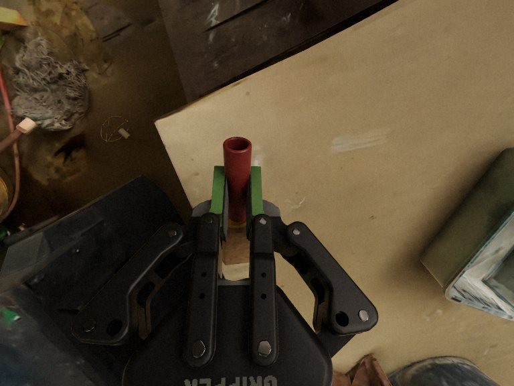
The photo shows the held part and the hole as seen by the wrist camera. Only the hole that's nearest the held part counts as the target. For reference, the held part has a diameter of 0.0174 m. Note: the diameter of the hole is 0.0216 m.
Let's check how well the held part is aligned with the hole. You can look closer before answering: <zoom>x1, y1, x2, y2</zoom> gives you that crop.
<zoom>190, 150, 290, 250</zoom>
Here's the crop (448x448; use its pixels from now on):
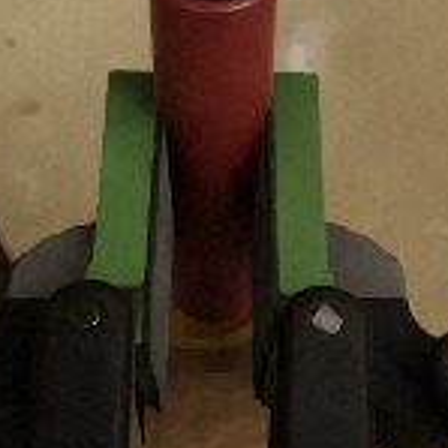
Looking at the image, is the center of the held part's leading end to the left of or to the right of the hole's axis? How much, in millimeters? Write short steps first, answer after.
Leading end at (214, 286), hole at (205, 293)
Gap along the axis ≈ 2.0 mm
Pushed straight in, it lands at (213, 294)
Its miss has a component of 8.8 px to the right
Scale that way ≈ 5.47 px/mm
Offset = 8.8 / 5.47 = 1.6 mm
Final answer: right, 1.6 mm
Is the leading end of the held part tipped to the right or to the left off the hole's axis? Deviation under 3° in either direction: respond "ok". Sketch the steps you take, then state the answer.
Leading end at (214, 286)
50 mm back along its center line: (213, 67)
If it were straight, that would be at (216, 53)
The difference has a component of 3.1 px to the left
At about 6.84 px/mm, that's 3.1 / 6.84 = 0.5 mm
Its back end leans asin(0.5 / 50) = 1° that way, so its leading end points to the right
Final answer: ok
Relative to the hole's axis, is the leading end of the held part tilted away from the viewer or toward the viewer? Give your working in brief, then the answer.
If it were straight, the held part would be seen about 43° from end-on
It's seen about 40° from end-on
Its back end leans 43 - 40 = 3° toward the viewer, so its leading end points away from the viewer
Final answer: away
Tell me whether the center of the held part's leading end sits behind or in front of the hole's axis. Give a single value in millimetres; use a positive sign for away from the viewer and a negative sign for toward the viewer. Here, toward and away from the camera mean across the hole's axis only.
-0.2
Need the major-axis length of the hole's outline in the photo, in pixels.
119 px
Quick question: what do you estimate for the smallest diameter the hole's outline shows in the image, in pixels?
87 px
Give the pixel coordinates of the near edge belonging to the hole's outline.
(204, 339)
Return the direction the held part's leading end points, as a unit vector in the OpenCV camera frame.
[-0.06, 0.71, 0.70]
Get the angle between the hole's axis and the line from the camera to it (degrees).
43°
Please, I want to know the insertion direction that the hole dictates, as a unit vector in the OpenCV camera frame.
[-0.07, 0.76, 0.65]
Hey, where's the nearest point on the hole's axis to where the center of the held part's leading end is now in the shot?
(205, 286)
